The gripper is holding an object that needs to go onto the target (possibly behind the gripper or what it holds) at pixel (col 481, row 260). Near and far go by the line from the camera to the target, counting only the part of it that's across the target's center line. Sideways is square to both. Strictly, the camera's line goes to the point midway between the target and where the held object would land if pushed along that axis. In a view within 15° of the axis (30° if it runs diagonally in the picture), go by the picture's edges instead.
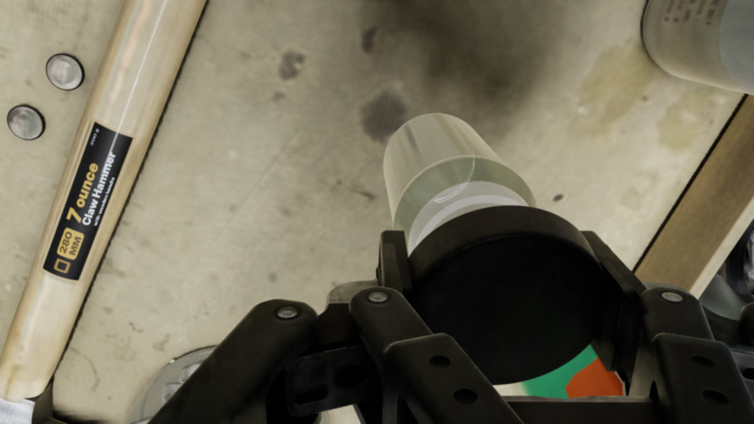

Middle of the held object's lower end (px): (496, 286)
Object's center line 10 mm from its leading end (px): (504, 313)
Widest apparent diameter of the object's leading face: 199 px
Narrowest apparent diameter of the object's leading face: 146 px
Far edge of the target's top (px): (508, 314)
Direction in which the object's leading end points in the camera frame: [-0.03, -0.56, 0.83]
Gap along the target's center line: 21 mm
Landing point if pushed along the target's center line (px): (478, 251)
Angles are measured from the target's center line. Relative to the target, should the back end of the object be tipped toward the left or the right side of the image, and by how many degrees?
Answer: Toward the right side, 6.4 degrees
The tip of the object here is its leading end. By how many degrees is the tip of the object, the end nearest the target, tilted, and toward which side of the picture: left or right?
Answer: 6.4° to the right
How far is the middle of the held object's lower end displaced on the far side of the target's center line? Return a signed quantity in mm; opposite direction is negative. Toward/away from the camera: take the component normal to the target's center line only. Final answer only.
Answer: -3
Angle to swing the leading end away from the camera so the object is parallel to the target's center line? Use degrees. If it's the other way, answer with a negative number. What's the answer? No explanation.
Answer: +11.2
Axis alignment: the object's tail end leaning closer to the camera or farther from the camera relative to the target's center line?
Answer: Farther
